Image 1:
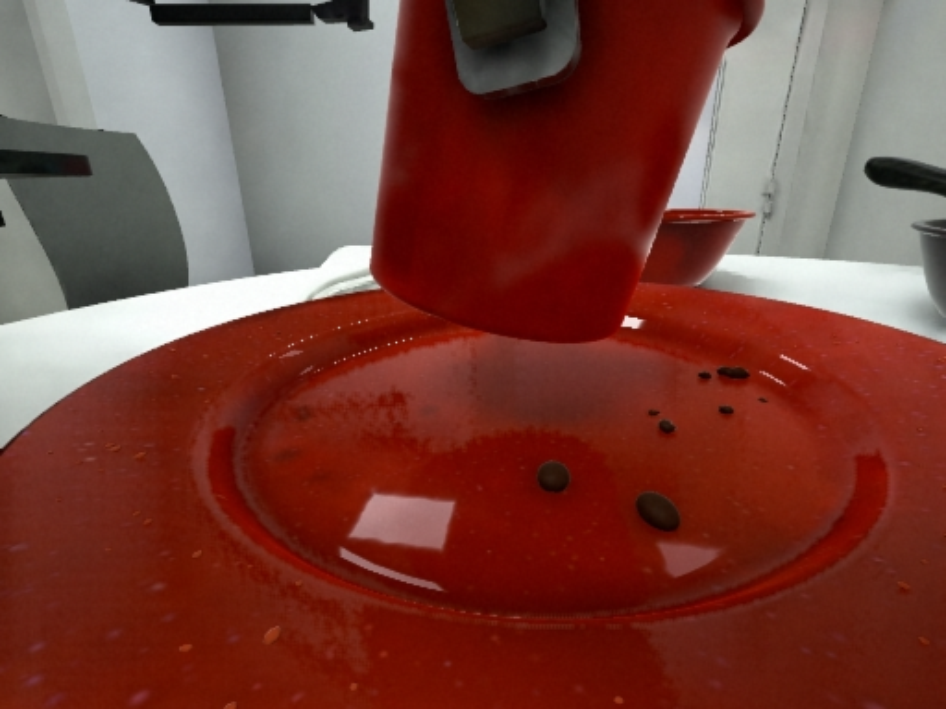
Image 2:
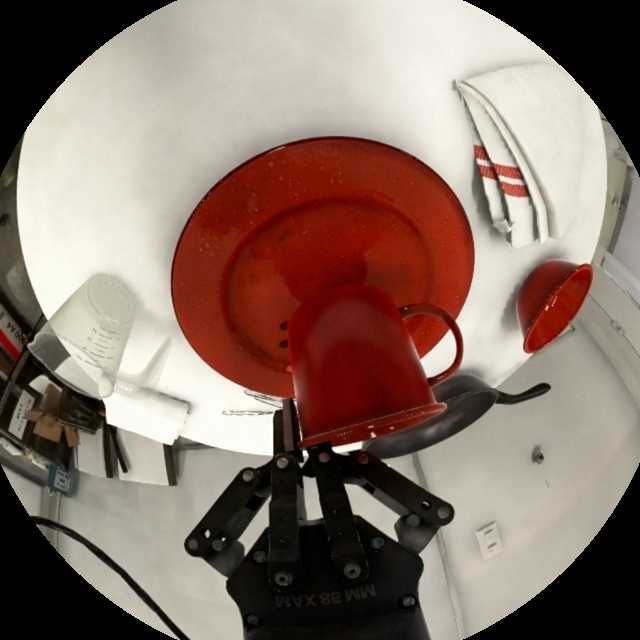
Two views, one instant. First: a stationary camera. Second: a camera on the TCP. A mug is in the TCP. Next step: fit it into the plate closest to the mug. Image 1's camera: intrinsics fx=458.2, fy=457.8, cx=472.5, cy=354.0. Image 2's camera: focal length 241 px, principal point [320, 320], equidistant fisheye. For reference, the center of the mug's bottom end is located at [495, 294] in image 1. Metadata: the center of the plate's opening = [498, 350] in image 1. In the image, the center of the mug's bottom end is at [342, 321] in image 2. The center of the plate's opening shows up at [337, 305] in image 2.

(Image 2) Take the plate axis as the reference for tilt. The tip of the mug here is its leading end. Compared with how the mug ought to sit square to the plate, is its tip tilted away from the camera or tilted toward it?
Toward it
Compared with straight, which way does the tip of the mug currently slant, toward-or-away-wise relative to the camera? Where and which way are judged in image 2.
Toward the camera
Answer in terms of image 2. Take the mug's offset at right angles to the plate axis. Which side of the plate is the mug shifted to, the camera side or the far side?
The camera side, 1.1 mm.
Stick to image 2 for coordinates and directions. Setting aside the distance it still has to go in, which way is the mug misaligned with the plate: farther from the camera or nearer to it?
Nearer
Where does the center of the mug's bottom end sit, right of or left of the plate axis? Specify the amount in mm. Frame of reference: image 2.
0.4 mm left
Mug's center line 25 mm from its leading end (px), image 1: [514, 215]
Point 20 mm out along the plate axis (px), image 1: [498, 291]
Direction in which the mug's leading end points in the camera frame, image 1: [-0.21, 0.90, 0.38]
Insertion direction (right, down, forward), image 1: [0.02, 0.94, 0.34]
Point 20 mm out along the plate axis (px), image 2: [343, 323]
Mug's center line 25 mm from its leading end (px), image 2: [350, 351]
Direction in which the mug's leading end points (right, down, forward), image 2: [-0.19, -0.82, 0.55]
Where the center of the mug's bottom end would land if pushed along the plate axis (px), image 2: [336, 304]
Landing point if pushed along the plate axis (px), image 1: [495, 350]
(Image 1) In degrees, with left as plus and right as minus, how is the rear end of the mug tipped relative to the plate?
-13.1°
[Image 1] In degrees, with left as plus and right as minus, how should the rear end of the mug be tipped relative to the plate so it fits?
+13.1°
